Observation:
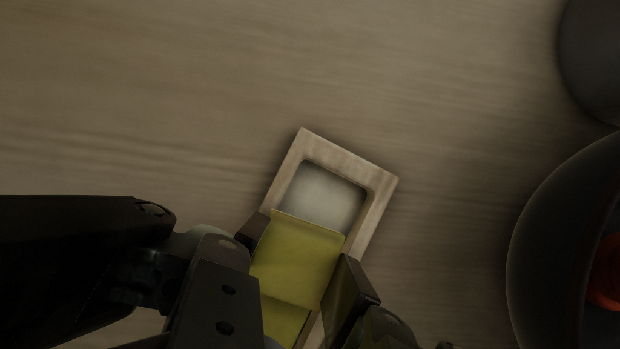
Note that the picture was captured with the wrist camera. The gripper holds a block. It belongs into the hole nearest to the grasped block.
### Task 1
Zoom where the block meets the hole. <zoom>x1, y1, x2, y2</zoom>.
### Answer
<zoom>160, 89, 420, 349</zoom>
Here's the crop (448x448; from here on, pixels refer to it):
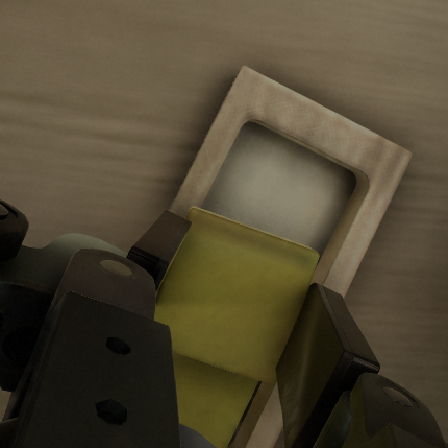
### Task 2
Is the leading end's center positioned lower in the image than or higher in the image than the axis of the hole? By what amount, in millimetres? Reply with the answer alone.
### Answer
Lower, 17 mm
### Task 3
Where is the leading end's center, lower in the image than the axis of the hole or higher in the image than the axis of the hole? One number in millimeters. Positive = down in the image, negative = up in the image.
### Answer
17
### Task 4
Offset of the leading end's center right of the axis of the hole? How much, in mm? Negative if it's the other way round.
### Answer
-14
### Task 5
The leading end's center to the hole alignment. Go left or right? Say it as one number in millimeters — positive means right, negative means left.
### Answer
14
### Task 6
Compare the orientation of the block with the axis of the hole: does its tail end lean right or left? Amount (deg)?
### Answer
Left, 1 degree
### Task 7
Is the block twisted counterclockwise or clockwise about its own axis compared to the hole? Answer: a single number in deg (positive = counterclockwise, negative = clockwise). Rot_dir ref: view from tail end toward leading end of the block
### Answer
6
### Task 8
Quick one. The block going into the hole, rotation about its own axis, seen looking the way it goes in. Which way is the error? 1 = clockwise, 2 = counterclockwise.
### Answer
2
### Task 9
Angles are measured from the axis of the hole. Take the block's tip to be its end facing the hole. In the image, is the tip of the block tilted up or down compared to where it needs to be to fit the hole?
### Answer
down
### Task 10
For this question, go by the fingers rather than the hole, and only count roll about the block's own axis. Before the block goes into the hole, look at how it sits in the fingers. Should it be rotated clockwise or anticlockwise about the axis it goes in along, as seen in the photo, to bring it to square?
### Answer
It should be rotated clockwise.
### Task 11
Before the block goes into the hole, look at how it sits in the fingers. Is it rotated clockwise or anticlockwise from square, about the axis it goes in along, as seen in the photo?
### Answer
It's rotated anticlockwise from square.
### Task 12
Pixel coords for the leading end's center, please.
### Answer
[230, 287]
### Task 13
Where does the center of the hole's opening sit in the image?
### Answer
[280, 211]
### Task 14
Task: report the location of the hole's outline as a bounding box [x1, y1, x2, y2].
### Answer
[181, 113, 374, 307]
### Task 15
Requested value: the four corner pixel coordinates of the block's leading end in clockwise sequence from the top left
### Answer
[191, 204], [311, 247], [269, 370], [145, 329]
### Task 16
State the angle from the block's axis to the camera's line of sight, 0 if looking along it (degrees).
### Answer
12 degrees
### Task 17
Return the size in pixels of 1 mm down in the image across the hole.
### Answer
3.7
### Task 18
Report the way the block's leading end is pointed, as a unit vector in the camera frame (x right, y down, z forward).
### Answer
[-0.11, 0.06, 0.99]
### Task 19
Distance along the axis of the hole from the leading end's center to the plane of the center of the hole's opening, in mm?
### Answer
Hard to tell when looking along the axis: probably 3 to 18 mm. A side view would settle it.
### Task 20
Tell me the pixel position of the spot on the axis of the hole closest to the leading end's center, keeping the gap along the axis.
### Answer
[286, 216]
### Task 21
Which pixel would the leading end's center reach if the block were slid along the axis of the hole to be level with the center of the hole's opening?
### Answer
[227, 276]
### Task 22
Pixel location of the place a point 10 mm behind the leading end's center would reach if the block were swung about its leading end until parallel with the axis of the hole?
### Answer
[233, 299]
